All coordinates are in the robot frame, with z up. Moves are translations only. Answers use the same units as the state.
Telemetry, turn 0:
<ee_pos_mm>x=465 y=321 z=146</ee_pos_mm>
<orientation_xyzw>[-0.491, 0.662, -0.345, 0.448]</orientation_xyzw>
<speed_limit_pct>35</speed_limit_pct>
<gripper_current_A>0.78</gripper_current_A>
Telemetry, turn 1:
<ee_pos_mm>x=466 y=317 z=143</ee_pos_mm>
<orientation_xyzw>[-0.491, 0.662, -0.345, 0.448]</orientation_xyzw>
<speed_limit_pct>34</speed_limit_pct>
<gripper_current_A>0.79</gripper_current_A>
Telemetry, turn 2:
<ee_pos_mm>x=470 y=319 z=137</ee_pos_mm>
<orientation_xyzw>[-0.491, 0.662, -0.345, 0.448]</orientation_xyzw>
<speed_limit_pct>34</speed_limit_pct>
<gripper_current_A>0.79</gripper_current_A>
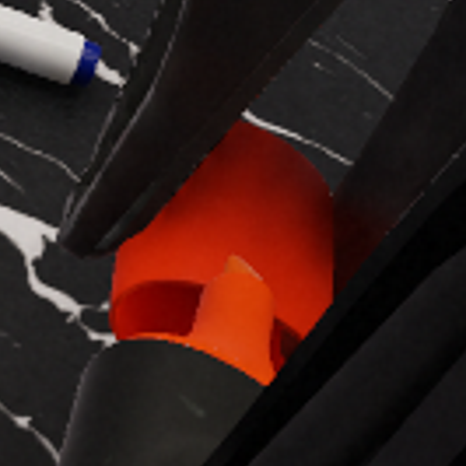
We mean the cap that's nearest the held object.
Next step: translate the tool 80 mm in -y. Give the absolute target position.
x=470 y=239 z=137
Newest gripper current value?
0.79 A
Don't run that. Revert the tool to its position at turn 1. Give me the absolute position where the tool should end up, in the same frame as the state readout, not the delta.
x=466 y=317 z=143
